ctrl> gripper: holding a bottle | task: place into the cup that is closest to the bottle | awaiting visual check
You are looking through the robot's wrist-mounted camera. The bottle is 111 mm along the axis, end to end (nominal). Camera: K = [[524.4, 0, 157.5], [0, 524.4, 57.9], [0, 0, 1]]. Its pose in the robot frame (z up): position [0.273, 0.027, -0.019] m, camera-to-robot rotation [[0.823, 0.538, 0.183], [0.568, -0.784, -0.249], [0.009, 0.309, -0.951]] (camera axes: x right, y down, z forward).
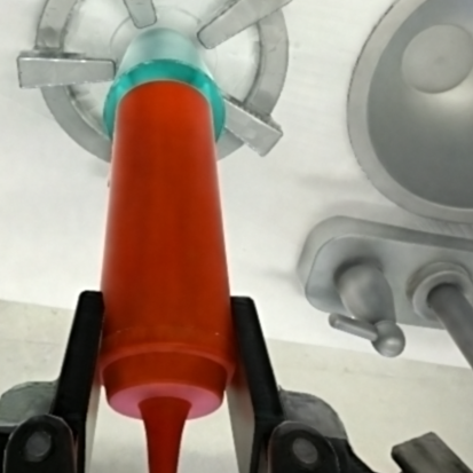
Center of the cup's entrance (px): [164, 117]
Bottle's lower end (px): [163, 114]
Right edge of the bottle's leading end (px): [211, 113]
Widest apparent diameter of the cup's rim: 117 px
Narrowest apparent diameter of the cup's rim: 107 px
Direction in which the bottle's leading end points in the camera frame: [0.00, -0.64, 0.76]
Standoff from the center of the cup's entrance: 12 mm
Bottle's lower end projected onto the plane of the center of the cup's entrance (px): [163, 101]
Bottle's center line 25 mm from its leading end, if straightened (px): [165, 146]
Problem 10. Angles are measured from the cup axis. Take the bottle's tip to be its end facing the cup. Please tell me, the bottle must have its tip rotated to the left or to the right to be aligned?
To the left.
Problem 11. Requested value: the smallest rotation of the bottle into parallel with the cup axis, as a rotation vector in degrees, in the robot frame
[-19, -12, 0]
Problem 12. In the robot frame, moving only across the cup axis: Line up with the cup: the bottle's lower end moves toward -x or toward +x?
+x
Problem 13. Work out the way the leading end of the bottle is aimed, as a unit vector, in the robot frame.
[-0.20, 0.32, -0.93]
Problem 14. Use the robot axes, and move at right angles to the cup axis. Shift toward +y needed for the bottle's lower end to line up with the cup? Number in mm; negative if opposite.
-5
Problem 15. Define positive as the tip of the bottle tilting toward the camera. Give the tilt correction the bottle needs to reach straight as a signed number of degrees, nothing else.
-22
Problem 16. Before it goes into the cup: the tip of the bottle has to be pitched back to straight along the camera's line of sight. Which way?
Away from the lens
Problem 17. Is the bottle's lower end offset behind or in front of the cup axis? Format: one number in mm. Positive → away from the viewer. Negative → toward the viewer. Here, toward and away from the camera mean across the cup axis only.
-7
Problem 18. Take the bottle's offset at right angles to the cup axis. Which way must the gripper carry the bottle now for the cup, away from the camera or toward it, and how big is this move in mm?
Away from the camera, 7 mm.
